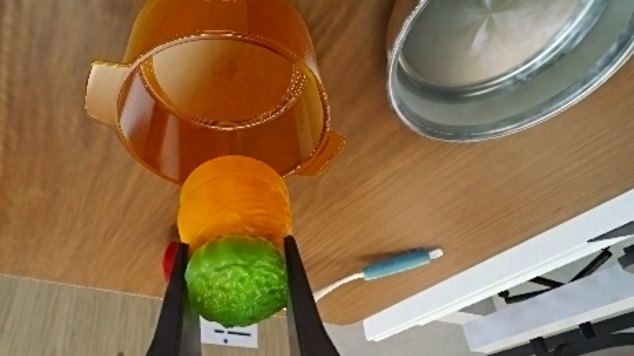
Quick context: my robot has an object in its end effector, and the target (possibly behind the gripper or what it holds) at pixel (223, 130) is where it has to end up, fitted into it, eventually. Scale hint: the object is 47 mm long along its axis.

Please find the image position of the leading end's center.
(235, 201)

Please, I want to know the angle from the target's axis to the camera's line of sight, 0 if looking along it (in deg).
45°

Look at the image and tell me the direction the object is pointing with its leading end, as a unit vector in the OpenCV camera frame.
[-0.08, -0.62, 0.78]

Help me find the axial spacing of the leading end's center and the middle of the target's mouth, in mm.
34.5 mm

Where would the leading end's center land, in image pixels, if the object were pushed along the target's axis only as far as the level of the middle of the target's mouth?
(234, 130)

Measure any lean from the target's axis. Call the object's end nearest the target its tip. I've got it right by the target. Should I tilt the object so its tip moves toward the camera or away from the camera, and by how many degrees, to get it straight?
Tip toward the camera, 19°

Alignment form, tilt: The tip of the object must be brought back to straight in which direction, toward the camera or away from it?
The tip must be brought back 19° toward the camera.

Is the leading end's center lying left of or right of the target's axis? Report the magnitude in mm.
Right, 4.4 mm

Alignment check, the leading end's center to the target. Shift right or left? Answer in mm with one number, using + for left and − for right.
4.4

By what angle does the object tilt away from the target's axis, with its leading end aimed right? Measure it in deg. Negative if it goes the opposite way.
1

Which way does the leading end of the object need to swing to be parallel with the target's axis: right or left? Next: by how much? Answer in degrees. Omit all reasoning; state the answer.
Left, 1°
